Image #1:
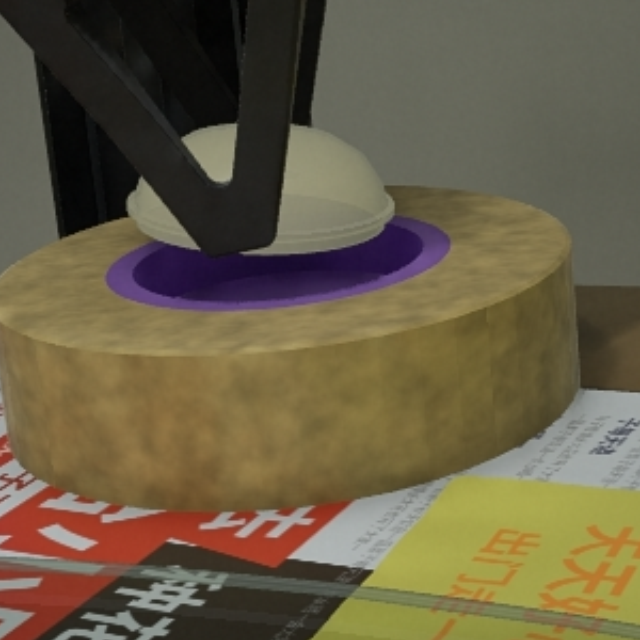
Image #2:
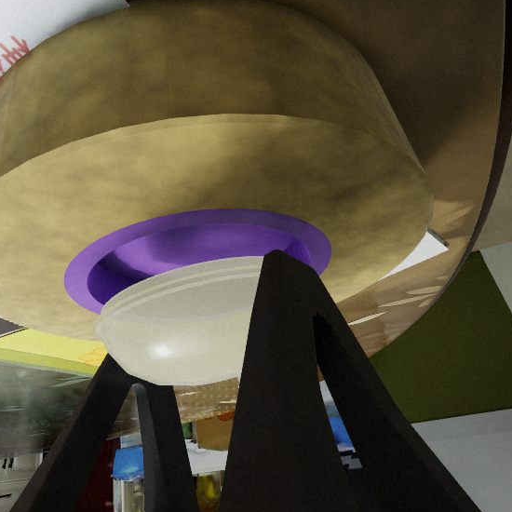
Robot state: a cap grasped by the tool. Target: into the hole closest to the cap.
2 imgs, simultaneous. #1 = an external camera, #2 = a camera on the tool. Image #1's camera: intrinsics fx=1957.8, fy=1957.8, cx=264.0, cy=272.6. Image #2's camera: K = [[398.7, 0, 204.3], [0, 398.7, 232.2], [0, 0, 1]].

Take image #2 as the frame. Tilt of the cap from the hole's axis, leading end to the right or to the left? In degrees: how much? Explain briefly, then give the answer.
Leading end at [203, 299]
20 mm back along its center line: [220, 375]
If it were straight, that would be at [213, 376]
The difference has a component of 7.3 px to the right
At about 4.05 px/mm, that's 7.3 / 4.05 = 1.8 mm
Its tail end leans asin(1.8 / 20) = 5° that way, so its leading end points to the left
=> 5 degrees left
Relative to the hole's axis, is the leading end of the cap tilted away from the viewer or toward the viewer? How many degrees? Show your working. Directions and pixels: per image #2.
If it were straight, the cap would be seen about 70° from end-on
It's seen about 74° from end-on
Its tail end leans 74 - 70 = 4° away from the viewer, so its leading end points toward the viewer
=> 4 degrees toward
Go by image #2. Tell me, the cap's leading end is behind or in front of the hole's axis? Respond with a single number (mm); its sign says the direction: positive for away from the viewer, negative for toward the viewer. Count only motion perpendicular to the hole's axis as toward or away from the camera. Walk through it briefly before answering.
Image #2: leading end at [203, 299], hole at [200, 281]
Image #1: leading end at [260, 221], hole at [277, 257]
Let g be the gap along the axis, d the offset away from image #2's camera, and s the offset to the right in image #2
s ≈ 0.1 mm
In image #2 it looks 4.9 mm out along the axis: 0.92 g + 0.39 d = 4.9
In image #1 it looks 8.2 mm out along the axis: 0.96 g - 0.21 d + 0.16 s = 8.2
Solving: g = 7.4 mm, d = -5.0 mm
=> -5.0
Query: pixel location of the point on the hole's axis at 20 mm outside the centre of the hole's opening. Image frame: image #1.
[268, 167]
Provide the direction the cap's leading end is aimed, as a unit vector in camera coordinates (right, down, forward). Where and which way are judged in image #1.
[-0.01, 0.96, 0.28]
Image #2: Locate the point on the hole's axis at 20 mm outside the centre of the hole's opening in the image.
[209, 350]
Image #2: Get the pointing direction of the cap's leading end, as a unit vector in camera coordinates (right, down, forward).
[-0.21, -0.88, 0.43]
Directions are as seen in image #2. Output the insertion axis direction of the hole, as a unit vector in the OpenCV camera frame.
[-0.12, -0.86, 0.50]
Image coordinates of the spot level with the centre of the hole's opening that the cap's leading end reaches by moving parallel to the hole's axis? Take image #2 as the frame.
[200, 274]
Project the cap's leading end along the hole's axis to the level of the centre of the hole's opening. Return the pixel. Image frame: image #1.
[264, 253]
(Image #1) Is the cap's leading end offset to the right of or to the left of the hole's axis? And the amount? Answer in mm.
2.8 mm left
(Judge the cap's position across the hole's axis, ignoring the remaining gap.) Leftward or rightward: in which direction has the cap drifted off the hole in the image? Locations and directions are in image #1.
Leftward
